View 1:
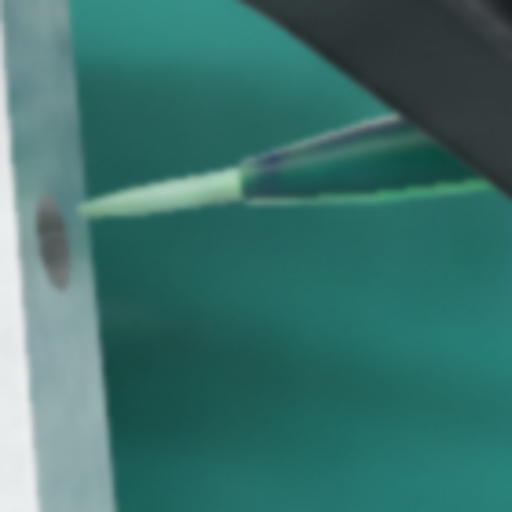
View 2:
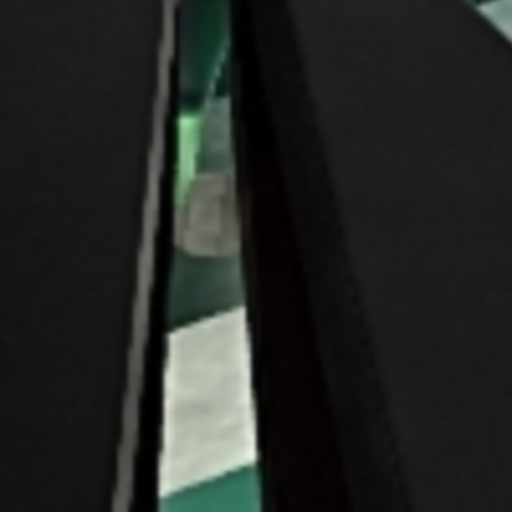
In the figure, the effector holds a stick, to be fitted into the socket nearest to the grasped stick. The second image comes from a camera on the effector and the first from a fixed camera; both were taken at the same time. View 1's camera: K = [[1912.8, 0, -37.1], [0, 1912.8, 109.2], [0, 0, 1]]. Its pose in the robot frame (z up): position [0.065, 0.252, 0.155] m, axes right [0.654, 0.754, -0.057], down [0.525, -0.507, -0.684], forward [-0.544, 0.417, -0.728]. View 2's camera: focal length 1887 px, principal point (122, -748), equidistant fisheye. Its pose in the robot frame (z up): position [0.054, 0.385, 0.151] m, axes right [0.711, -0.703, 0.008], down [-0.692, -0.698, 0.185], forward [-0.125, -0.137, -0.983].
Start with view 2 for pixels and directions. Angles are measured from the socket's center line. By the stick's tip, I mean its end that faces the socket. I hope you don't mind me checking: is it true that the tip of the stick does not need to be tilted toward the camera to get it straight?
Yes

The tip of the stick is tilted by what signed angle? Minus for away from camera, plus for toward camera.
+2°

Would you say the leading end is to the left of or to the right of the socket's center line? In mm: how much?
2 mm left

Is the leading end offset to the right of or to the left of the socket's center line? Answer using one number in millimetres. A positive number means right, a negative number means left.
-2

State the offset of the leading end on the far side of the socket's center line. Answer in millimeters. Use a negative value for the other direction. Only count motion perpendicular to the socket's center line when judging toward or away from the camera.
-1

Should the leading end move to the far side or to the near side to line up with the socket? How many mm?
1 mm to the far side
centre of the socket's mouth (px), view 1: (53, 242)
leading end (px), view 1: (80, 210)
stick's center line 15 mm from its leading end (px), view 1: (269, 178)
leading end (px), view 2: (178, 201)
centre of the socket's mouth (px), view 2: (210, 213)
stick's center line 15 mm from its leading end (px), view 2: (187, 82)
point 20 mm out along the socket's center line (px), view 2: (227, 60)
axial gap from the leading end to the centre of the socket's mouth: 2 mm
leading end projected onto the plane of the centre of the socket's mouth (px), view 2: (176, 216)
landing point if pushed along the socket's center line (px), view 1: (53, 215)
